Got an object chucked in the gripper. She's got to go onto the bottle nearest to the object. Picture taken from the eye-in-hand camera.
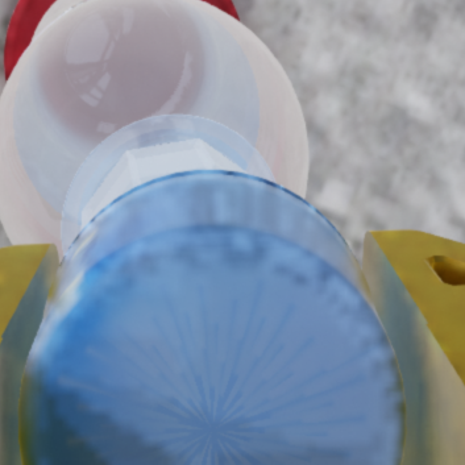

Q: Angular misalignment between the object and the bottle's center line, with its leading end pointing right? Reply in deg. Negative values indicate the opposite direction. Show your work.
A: Leading end at [209, 329]
10 mm back along its center line: [210, 376]
If it were straight, that would be at [224, 377]
The difference has a component of 13.1 px left
At about 11.48 px/mm, that's 13.1 / 11.48 = 1.1 mm
Its tail end leans asin(1.1 / 10) = 6° that way, so its leading end points right
Answer: 6
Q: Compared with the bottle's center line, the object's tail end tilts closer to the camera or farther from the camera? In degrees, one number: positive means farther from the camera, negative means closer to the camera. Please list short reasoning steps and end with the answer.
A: Leading end at [209, 329]
10 mm back along its center line: [210, 376]
If it were straight, that would be at [224, 377]
The difference has a component of 5.4 px closer to the camera
At about 11.14 px/mm, that's 5.4 / 11.14 = 0.5 mm
Its tail end leans asin(0.5 / 10) = 3° that way, so its leading end points farther from the camera
Answer: -3
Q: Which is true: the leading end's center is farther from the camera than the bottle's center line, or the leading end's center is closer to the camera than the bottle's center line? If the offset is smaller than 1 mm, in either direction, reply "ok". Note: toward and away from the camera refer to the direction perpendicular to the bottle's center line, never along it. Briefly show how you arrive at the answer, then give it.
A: Leading end at [209, 329], bottle at [188, 273]
Gap along the axis ≈ 20.8 mm
Pushed straight on, it lands at [186, 257]
Its miss has a component of 14.8 px closer to the camera
Scale that way ≈ 8.04 px/mm
Offset = 14.8 / 8.04 = 1.8 mm
Answer: Closer
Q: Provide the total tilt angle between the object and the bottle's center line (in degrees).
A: 7°
